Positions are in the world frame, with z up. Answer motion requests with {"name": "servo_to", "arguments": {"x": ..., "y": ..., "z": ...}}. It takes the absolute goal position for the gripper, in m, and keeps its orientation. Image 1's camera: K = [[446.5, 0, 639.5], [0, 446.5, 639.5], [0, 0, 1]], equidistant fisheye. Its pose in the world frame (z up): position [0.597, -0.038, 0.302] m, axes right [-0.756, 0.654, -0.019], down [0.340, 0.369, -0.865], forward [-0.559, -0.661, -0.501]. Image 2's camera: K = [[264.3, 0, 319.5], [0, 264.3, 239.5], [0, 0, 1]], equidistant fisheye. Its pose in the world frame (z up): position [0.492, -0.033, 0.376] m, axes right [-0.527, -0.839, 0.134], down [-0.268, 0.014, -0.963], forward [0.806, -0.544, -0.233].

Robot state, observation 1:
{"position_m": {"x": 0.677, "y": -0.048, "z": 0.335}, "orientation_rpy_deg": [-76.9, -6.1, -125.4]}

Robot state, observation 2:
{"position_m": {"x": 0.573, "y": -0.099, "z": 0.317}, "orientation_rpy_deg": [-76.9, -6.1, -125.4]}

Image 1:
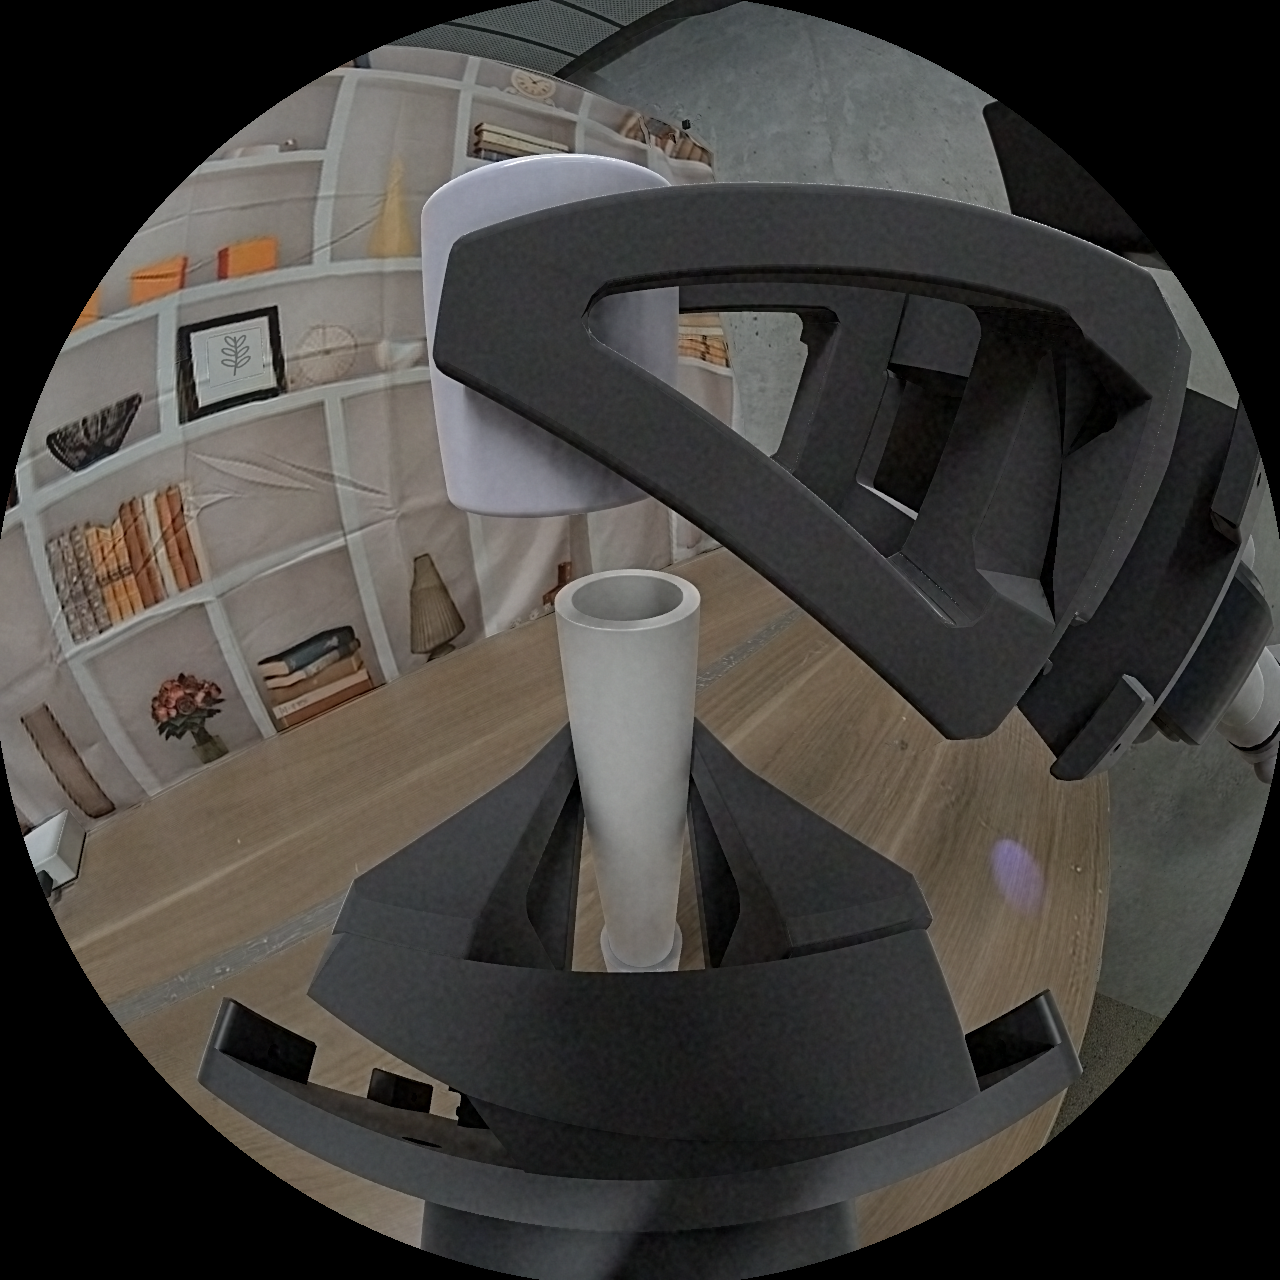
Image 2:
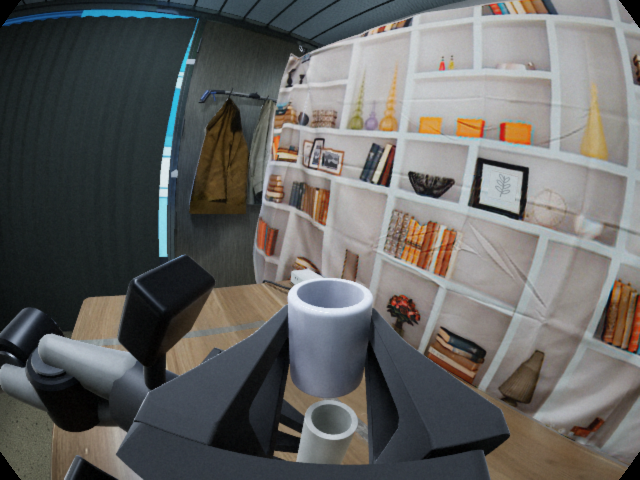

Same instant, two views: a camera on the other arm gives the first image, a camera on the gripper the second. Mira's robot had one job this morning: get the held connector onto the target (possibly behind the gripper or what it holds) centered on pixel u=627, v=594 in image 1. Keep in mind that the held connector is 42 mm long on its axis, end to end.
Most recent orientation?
[-76.9, -6.1, -125.4]

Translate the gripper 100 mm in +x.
{"name": "servo_to", "arguments": {"x": 0.673, "y": -0.099, "z": 0.317}}
